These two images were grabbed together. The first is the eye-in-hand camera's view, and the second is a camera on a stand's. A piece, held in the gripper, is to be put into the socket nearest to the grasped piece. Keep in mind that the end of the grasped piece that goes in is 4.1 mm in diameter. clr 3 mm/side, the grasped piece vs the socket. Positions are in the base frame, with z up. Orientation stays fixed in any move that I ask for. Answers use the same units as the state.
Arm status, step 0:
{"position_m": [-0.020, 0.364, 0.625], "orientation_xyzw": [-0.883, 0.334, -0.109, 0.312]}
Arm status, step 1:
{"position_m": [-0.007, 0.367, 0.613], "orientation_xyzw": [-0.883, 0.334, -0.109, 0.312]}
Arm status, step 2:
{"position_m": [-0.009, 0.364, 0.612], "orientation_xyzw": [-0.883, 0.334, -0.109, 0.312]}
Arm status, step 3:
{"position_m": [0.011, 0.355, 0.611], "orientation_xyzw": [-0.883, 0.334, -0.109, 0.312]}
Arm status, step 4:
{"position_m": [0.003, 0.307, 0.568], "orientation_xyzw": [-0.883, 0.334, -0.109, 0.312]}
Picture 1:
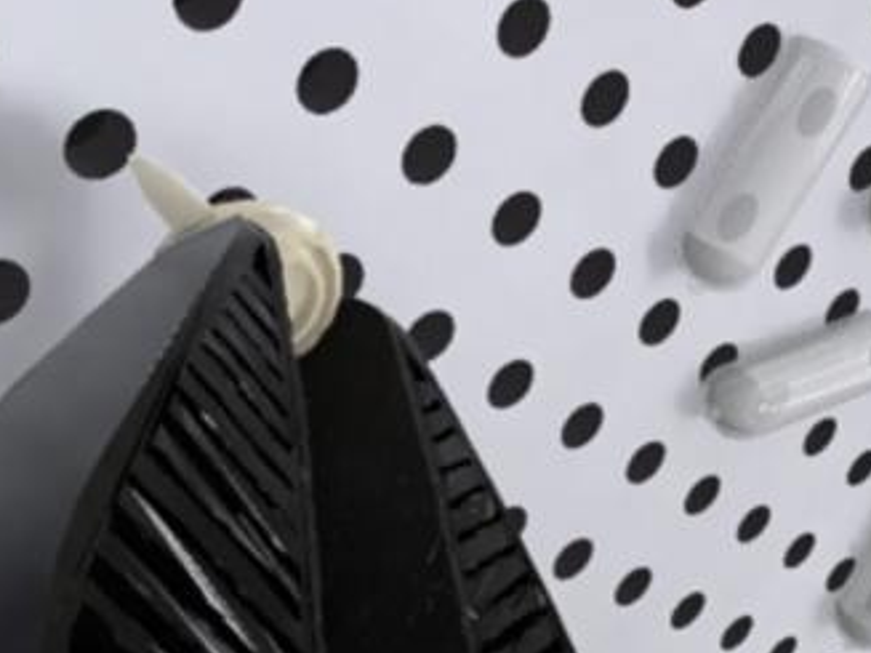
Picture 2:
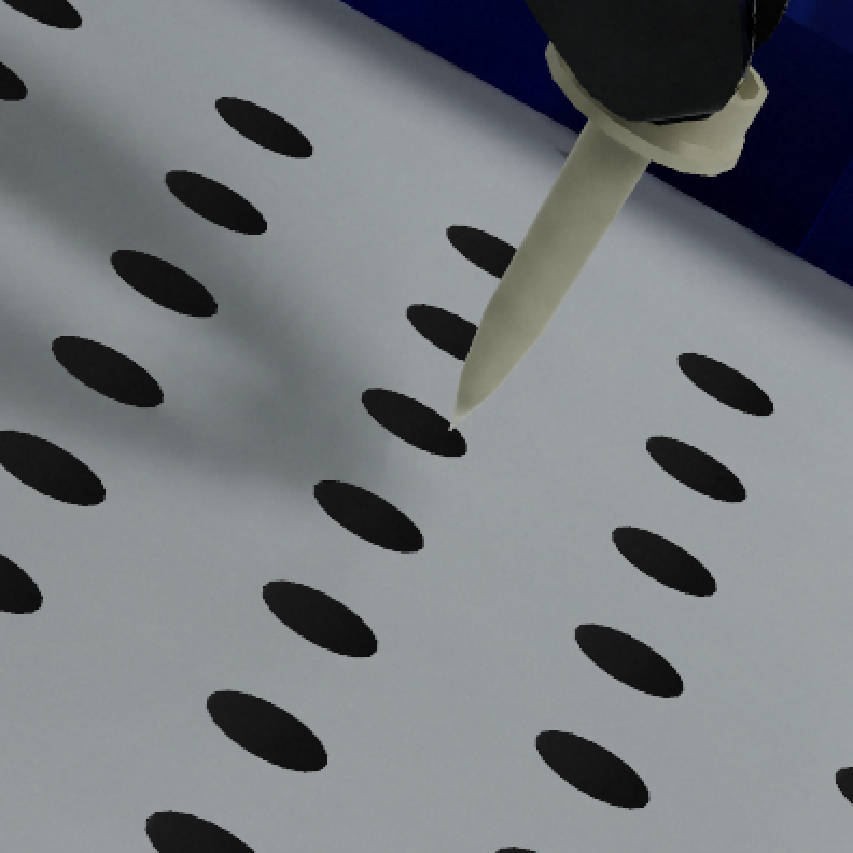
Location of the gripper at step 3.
[0.011, 0.355, 0.611]
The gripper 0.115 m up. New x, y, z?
[0.003, 0.307, 0.683]
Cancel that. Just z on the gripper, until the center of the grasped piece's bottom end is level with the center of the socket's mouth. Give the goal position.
[0.003, 0.307, 0.559]
